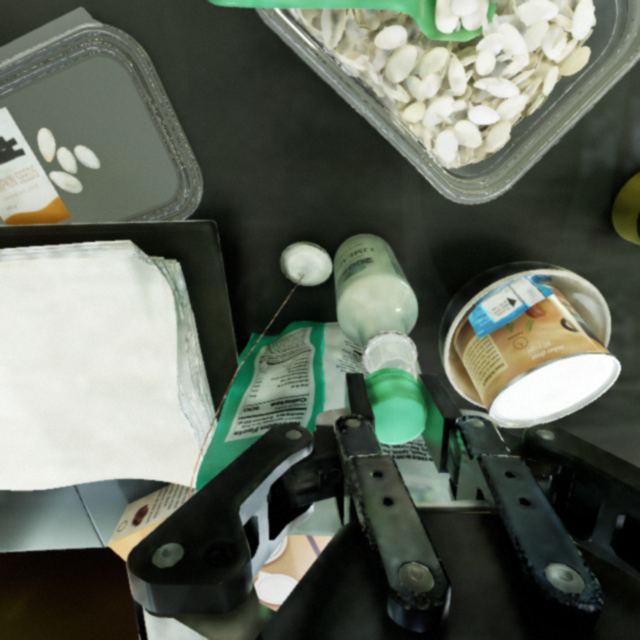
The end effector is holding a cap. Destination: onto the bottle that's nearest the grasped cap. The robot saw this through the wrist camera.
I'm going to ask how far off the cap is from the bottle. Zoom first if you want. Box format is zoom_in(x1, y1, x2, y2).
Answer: zoom_in(340, 340, 440, 440)
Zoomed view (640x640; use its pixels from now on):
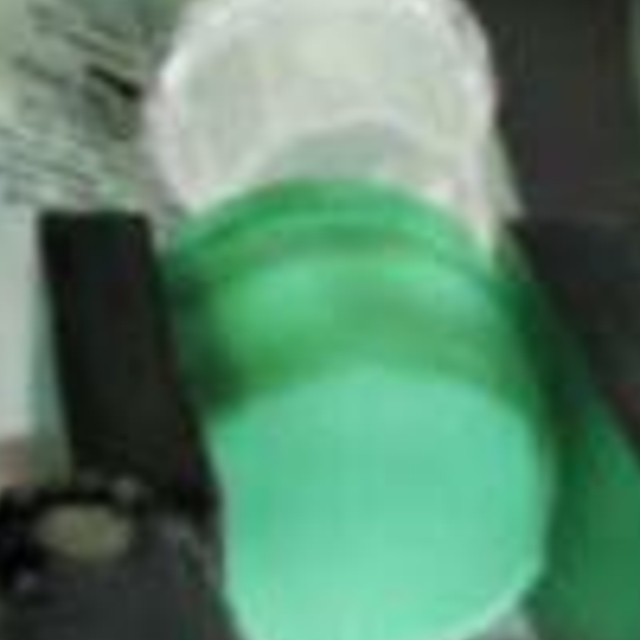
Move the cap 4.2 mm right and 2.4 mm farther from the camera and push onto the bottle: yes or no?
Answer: Yes. It's already straight, so go ahead.
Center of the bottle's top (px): (350, 229)
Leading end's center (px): (311, 332)
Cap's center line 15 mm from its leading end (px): (349, 486)
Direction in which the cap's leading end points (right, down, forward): [-0.01, -0.47, 0.88]
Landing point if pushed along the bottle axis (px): (283, 216)
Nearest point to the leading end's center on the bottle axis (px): (382, 347)
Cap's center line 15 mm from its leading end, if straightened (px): (346, 482)
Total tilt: 1°
